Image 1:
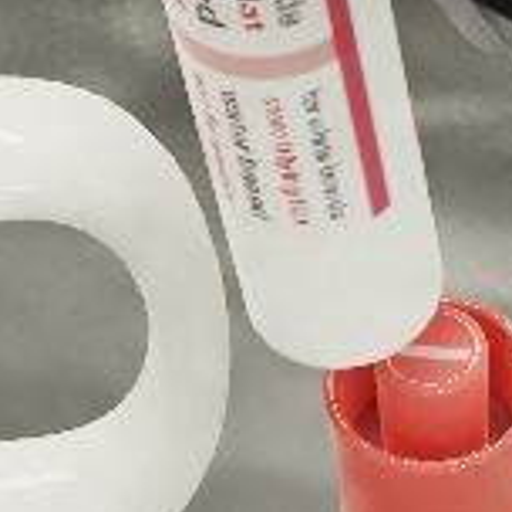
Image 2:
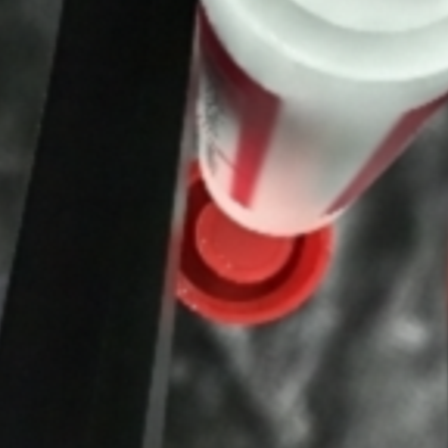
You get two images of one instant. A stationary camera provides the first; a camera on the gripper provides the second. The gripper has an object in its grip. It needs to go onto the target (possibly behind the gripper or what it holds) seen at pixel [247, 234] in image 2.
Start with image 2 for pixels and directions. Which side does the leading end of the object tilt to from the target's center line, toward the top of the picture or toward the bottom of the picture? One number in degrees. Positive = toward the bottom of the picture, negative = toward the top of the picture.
4.7

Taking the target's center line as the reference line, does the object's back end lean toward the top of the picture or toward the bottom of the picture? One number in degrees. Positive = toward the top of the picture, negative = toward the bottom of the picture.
4.7

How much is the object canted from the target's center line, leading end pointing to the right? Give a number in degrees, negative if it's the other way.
2.8

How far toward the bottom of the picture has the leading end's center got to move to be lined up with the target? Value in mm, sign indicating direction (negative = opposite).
8

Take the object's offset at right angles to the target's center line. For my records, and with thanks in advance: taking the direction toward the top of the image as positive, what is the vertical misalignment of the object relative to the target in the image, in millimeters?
+8 mm
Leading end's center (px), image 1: (345, 289)
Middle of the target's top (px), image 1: (431, 348)
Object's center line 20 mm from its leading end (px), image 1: (312, 147)
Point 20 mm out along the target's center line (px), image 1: (423, 200)
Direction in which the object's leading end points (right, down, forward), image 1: [0.12, 0.57, 0.81]
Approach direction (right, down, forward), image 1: [0.03, 0.60, 0.80]
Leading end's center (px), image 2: (283, 152)
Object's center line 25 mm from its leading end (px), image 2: (297, 115)
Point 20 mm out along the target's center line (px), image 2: (264, 235)
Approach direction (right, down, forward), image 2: [-0.07, 0.07, 0.99]
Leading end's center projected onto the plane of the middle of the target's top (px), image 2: (281, 152)
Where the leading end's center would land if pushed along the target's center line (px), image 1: (346, 298)

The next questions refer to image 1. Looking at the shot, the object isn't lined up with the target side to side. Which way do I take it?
Right
